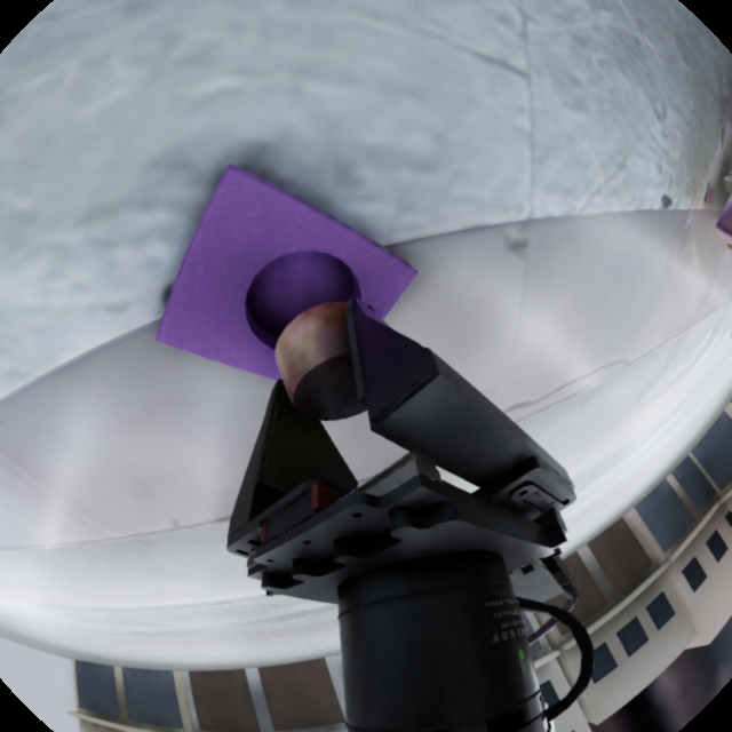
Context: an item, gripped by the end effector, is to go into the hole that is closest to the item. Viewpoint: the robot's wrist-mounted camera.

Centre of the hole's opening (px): x=304, y=306
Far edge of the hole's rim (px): x=319, y=350
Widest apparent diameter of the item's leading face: 107 px
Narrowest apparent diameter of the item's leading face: 74 px
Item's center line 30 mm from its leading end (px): x=346, y=389
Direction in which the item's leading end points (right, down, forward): [-0.32, -0.72, 0.61]
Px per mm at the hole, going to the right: 2.0
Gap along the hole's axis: 9.6 mm
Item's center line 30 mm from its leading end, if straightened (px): x=343, y=382
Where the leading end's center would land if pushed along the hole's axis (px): x=325, y=333
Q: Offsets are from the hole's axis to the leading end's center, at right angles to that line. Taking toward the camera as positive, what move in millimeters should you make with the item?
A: 19.6 mm
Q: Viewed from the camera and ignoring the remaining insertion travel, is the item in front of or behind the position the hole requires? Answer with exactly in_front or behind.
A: behind
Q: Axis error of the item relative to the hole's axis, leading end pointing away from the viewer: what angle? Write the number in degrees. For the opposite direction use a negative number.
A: -9.9
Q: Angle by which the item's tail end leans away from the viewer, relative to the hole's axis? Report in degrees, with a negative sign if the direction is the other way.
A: +9.9
